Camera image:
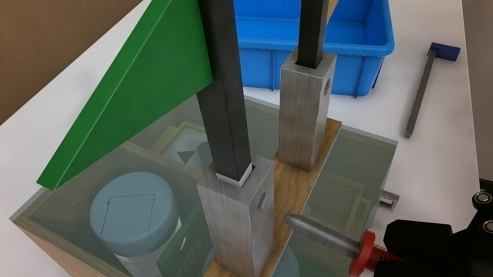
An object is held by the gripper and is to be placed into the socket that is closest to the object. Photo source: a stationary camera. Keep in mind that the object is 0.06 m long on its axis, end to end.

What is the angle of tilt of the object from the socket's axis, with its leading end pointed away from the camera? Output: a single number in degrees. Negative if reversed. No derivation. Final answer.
-4
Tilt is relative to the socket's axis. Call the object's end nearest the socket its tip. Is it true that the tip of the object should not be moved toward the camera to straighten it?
Yes
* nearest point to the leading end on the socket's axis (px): [284, 210]
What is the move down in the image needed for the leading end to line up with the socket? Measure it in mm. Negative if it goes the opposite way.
-2.0
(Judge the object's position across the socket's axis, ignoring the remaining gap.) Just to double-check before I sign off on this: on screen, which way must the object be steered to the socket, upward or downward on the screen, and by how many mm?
Upward, 2.0 mm
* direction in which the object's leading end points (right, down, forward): [-0.89, -0.37, 0.28]
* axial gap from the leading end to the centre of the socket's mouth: 8.4 mm
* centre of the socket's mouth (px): [262, 201]
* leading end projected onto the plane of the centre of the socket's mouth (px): [263, 207]
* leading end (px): [284, 216]
